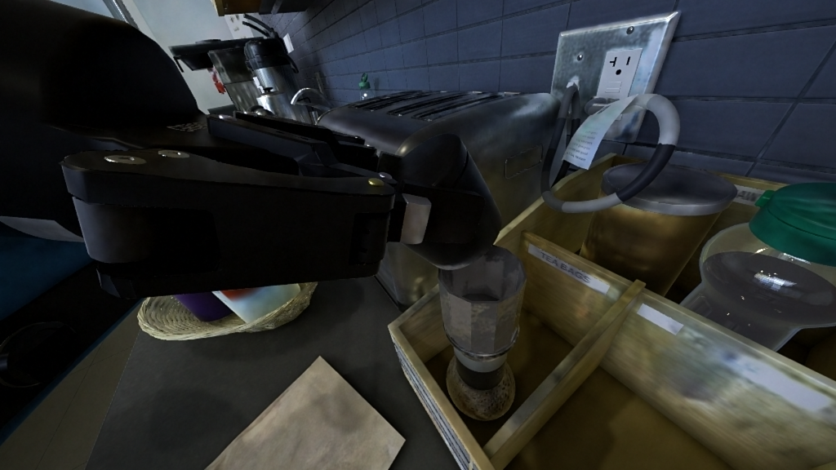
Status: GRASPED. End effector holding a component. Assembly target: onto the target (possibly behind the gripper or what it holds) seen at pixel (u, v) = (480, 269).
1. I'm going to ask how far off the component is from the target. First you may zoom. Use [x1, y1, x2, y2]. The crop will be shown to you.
[350, 80, 570, 300]
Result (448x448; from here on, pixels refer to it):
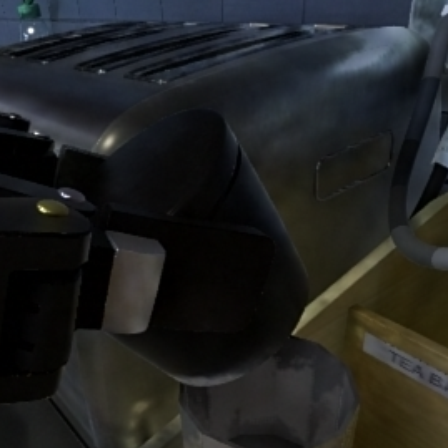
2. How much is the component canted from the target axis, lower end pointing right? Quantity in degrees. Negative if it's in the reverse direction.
29.0
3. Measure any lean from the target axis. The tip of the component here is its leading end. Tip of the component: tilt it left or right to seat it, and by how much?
Left by 29.0°
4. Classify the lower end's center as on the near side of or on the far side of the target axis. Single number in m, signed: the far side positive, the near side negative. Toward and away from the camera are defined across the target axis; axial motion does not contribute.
0.0163
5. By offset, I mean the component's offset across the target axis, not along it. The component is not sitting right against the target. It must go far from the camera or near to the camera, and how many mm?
Near to the camera, by 16.3 mm.
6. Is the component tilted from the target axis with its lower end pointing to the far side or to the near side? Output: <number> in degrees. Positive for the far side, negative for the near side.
10.3
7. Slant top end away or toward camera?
away
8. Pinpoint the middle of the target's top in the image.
(264, 384)
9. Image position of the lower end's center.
(229, 315)
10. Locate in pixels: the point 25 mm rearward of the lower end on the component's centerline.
(181, 260)
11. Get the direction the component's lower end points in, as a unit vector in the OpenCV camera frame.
[0.62, 0.59, 0.52]
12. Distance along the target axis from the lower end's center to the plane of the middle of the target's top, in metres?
0.0125 m
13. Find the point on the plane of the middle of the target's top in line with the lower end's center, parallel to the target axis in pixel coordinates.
(231, 347)
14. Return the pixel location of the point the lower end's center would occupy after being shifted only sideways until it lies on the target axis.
(265, 350)
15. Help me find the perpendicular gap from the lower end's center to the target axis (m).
0.0189
